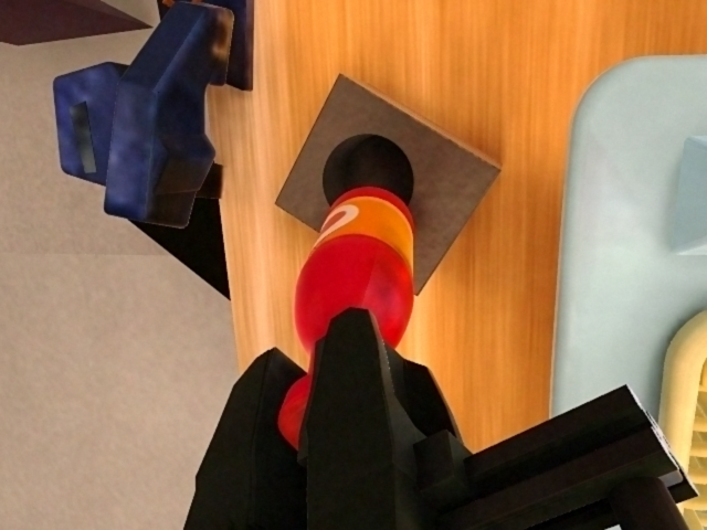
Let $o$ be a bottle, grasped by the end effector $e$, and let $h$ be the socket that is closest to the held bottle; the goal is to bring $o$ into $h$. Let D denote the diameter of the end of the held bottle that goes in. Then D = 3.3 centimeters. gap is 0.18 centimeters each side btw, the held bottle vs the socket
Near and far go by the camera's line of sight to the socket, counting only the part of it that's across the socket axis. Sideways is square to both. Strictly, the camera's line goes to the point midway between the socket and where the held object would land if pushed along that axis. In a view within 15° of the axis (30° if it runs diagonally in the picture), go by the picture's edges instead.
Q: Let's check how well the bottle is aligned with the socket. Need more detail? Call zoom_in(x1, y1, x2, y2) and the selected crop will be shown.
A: zoom_in(220, 50, 510, 340)
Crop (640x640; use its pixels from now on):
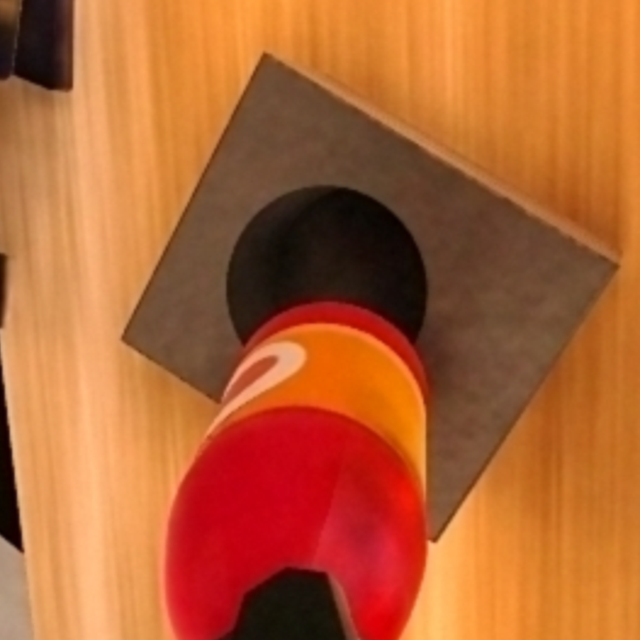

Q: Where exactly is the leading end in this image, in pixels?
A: (330, 393)

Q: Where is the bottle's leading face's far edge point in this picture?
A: (248, 435)

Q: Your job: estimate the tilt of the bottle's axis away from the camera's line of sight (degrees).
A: 21

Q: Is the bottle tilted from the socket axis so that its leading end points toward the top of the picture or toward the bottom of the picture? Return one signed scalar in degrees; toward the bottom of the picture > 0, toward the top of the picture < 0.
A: -14

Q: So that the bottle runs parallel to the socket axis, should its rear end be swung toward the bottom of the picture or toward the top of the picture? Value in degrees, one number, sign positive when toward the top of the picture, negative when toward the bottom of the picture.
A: 14

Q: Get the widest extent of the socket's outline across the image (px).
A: 210

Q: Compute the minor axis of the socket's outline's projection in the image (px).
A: 199

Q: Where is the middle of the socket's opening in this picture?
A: (324, 292)

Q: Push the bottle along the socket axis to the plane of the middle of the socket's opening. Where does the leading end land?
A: (345, 383)

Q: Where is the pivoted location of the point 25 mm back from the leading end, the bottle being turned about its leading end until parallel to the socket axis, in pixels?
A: (288, 422)

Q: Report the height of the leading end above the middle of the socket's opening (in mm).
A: 10.9

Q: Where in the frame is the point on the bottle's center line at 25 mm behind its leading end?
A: (317, 452)

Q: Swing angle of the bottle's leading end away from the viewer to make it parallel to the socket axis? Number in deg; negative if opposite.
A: -4

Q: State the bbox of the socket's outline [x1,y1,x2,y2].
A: [226, 185, 427, 395]
